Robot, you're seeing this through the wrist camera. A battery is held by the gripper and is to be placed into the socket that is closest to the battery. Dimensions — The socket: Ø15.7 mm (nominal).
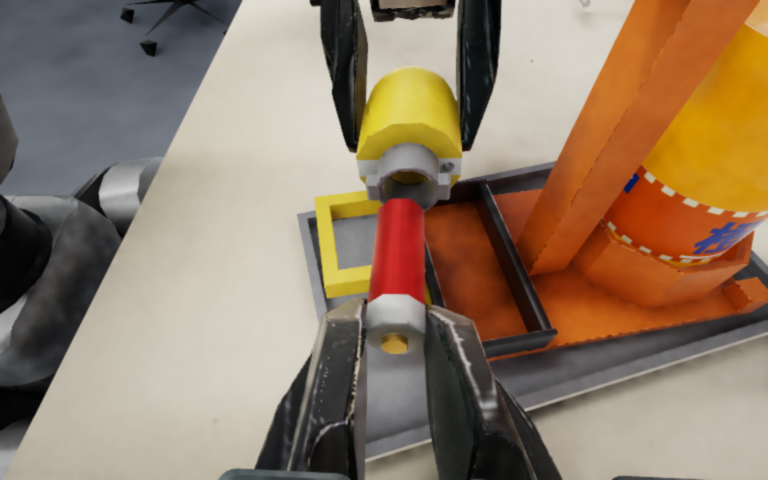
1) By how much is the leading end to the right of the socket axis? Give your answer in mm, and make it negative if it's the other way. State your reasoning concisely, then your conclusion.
Leading end at [401, 214], socket at [407, 192]
Gap along the axis ≈ 4.6 mm
Pushed straight in, it lands at [401, 204]
Its miss has a component of 5.7 px to the left
Scale that way ≈ 3.19 px/mm
Offset = 5.7 / 3.19 = 1.8 mm
=> -1.8

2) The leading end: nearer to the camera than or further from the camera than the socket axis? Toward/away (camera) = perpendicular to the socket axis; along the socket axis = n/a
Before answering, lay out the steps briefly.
Leading end at [401, 214], socket at [407, 192]
Gap along the axis ≈ 4.6 mm
Pushed straight in, it lands at [401, 204]
Its miss has a component of 11.6 px further from the camera
Scale that way ≈ 2.31 px/mm
Offset = 11.6 / 2.31 = 5.0 mm
=> Further

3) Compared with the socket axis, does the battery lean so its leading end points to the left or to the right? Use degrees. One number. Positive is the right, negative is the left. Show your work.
Leading end at [401, 214]
30 mm back along its center line: [397, 292]
If it were straight, that would be at [396, 297]
The difference has a component of 0.4 px to the right
At about 3.85 px/mm, that's 0.4 / 3.85 = 0.1 mm
Its back end leans asin(0.1 / 30) = 0° that way
=> 0

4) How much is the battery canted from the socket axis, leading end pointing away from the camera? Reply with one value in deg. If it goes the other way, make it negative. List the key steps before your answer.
If it were straight, the battery would be seen about 46° from end-on
It's seen about 42° from end-on
Its back end leans 46 - 42 = 4° nearer to the camera, so its leading end points further from the camera
=> 4
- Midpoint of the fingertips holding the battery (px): [394, 312]
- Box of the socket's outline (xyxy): [381, 172, 434, 211]
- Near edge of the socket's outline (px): [409, 171]
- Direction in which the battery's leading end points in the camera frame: [0.06, -0.71, 0.70]
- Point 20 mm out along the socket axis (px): [405, 242]
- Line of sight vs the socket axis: 43°
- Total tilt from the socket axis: 5°
